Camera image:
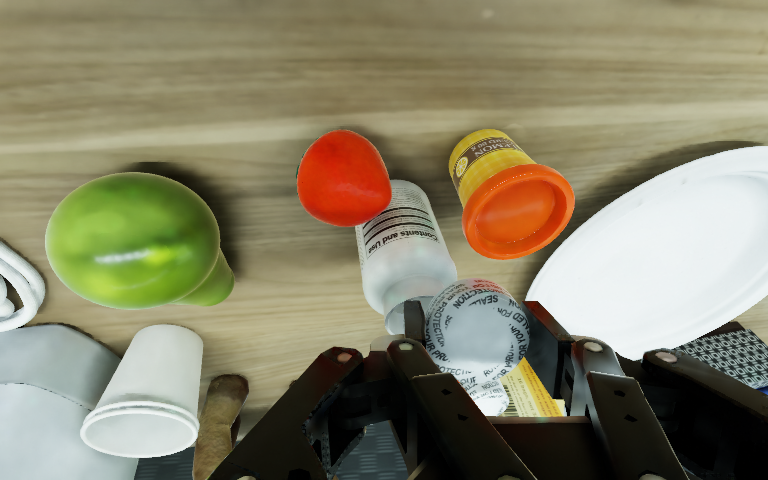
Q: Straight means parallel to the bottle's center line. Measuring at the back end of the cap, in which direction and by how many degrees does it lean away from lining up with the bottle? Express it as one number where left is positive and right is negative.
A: +2°
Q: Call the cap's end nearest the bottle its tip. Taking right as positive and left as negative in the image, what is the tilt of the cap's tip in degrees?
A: 2°
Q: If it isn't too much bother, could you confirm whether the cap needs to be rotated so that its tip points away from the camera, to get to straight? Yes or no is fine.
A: No
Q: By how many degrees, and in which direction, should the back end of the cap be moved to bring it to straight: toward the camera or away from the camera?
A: 27°, away from the camera
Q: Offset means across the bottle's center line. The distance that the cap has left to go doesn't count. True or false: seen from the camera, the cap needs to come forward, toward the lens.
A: False
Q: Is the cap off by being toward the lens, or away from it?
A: Toward the lens, 1.6 mm.
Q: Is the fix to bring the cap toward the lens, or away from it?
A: Away from the lens, 1.6 mm.
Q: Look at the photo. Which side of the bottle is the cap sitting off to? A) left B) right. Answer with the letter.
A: B
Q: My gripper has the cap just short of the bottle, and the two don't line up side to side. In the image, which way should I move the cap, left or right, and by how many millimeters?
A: Left, 21.0 mm
